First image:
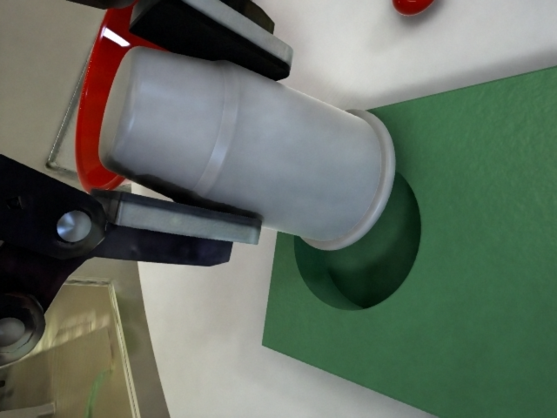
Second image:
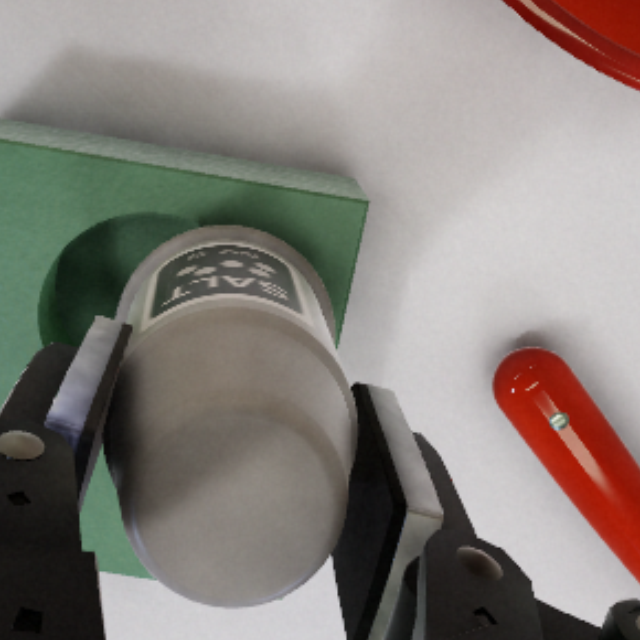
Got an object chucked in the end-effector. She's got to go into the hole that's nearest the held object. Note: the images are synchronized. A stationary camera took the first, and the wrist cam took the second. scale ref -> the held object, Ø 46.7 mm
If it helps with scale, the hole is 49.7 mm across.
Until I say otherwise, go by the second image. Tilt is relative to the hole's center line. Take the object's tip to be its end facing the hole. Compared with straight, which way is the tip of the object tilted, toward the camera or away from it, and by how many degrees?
Away from the camera, 7.4°

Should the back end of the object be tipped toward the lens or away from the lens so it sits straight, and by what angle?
Away from the lens, 7.4°

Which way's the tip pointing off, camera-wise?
Away from the camera.

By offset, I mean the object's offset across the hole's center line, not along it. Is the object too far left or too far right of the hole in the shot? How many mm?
Right, 16 mm
